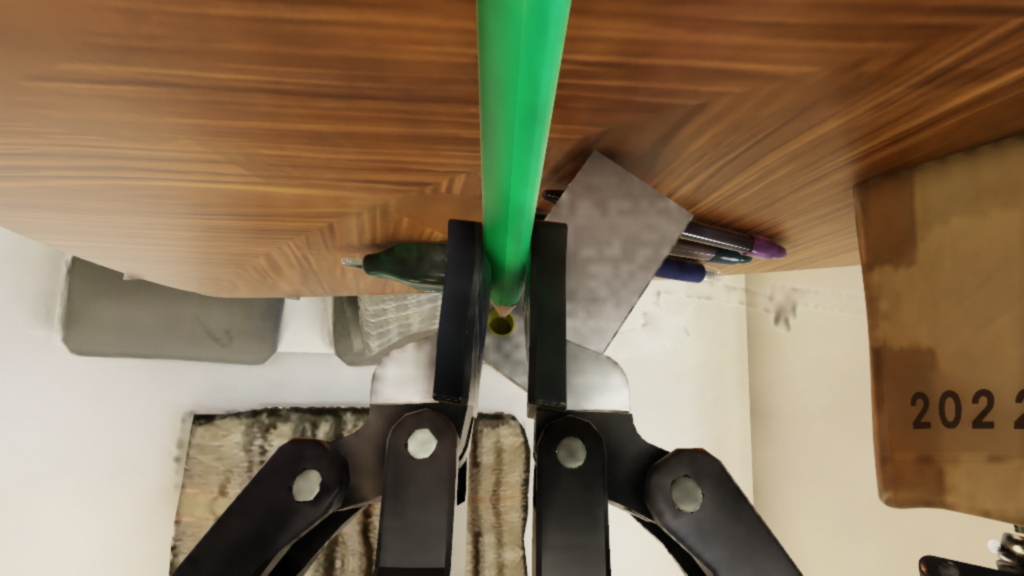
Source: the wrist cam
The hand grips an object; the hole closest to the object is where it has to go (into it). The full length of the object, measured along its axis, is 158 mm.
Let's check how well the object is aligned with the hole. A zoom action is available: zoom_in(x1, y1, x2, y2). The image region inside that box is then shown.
zoom_in(450, 270, 550, 370)
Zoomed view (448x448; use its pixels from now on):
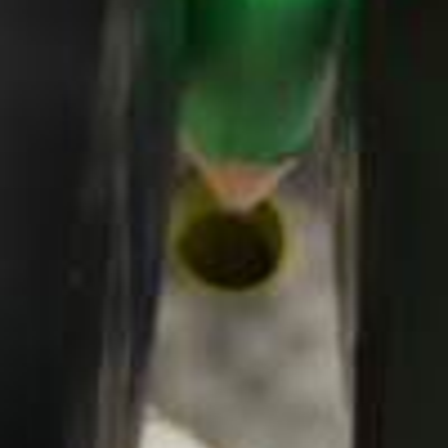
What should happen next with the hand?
Swing the object's rear end 9° toward the bottom of the picture, pivoting on its leading end. Move the object 1 mm toward the bottom of the picture. Then guide it straight in.
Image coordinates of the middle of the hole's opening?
(228,236)
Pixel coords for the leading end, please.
(235,216)
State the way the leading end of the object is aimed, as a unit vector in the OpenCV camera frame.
[-0.04, 0.34, 0.94]
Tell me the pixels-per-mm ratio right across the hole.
15.3
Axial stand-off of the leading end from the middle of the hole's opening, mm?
Unclear when looking along the axis: roughly 0 to 5 mm. A side view would help.
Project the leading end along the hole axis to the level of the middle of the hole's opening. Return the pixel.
(234,220)
